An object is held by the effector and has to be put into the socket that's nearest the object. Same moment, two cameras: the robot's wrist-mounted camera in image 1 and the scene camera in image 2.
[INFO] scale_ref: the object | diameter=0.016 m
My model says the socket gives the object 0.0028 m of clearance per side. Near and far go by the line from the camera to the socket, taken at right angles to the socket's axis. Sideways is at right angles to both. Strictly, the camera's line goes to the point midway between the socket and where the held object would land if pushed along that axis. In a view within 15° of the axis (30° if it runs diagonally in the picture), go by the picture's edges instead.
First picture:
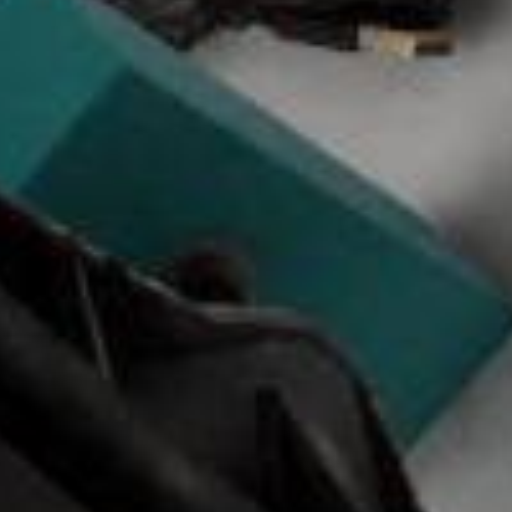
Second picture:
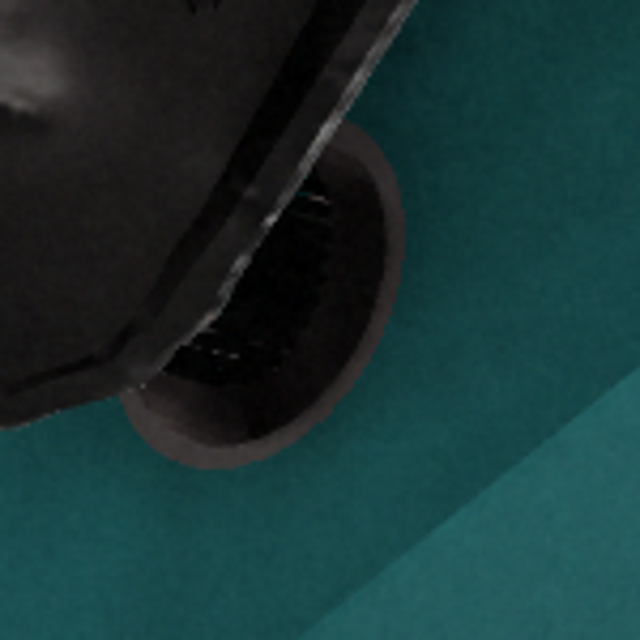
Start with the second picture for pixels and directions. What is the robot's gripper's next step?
Tilt the object's back end 9° toward the top of the picture and 7° nearer to the camera, pivoting on its leading end. Then guide it straight in.
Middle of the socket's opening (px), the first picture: (176, 318)
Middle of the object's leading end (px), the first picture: (179, 320)
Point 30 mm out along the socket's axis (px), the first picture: (309, 492)
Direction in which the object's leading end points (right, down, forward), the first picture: [-0.57, -0.59, 0.57]
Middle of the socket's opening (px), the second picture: (254, 285)
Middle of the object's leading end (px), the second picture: (258, 268)
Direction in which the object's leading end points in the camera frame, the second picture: [0.66, 0.25, 0.71]
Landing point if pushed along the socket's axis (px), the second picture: (277, 277)
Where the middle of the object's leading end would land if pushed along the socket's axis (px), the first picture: (172, 311)
